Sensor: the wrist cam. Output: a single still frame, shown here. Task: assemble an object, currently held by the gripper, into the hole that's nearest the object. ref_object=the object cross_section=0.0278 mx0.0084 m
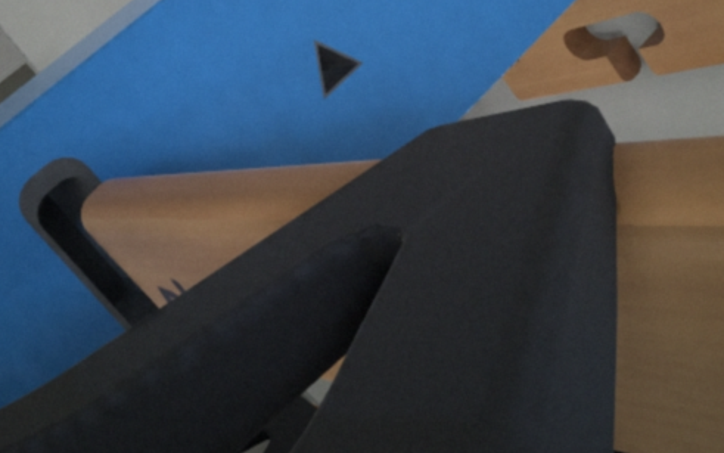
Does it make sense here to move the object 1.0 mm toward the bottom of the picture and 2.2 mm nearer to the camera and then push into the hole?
Not yet. Tilt the object's rear end 3 degrees toward the bottom of the picture and 6 degrees nearer to the camera, pivoting on its leading end. Roll it 2 degrees clockwise, as seen from its rear end. Then make that move, and guide it straight in.
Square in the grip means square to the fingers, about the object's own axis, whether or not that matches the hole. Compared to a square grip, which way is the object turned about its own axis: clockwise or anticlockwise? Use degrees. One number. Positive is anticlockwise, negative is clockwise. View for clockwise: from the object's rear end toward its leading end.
1
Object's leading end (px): [163, 266]
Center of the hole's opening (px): [120, 264]
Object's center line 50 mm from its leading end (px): [406, 291]
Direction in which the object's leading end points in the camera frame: [-0.60, 0.04, 0.80]
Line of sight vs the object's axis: 26 degrees
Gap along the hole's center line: 12.0 mm
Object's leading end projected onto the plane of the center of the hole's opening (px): [136, 260]
